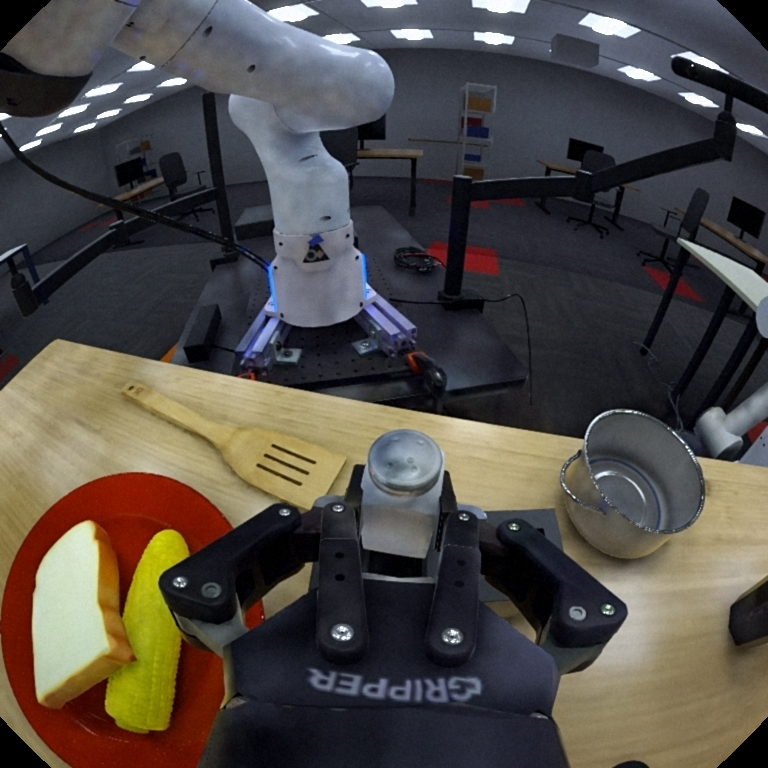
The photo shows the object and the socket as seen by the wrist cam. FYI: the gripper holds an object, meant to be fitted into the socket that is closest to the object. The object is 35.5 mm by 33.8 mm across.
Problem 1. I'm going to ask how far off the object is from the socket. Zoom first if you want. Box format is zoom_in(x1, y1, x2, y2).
zoom_in(280, 390, 520, 630)
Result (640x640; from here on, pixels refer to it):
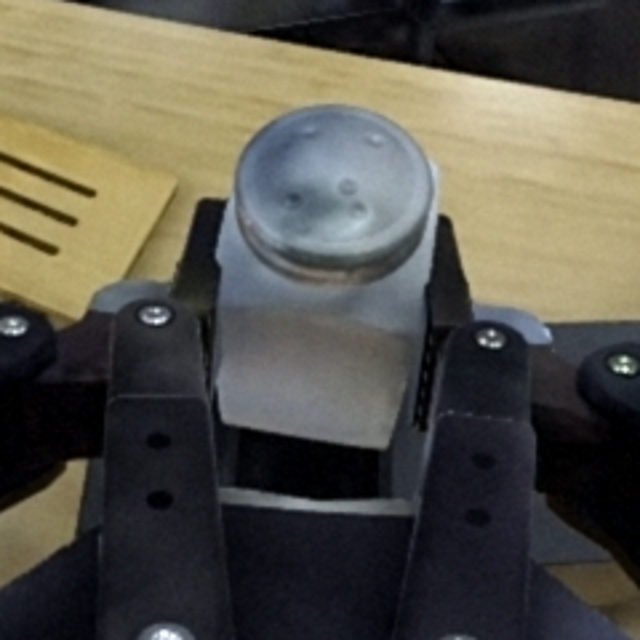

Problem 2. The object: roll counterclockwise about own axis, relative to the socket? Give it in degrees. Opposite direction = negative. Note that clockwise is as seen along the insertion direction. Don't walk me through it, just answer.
-7

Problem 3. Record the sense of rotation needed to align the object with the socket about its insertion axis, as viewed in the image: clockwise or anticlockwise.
anticlockwise

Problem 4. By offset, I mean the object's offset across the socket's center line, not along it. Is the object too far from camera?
Yes

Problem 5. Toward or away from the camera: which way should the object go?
Toward the camera

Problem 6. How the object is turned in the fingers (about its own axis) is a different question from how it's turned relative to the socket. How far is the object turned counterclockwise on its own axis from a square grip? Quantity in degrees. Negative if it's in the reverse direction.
-7
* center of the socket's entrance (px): (309, 447)
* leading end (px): (318, 362)
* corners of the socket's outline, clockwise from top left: (234, 367), (393, 374), (392, 531), (218, 523)
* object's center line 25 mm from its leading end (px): (323, 306)
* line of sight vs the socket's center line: 20 degrees
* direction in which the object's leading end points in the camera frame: [0.00, 0.75, 0.66]
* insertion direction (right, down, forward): [0.00, 0.75, 0.66]
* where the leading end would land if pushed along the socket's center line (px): (317, 378)
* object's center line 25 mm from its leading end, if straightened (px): (323, 306)
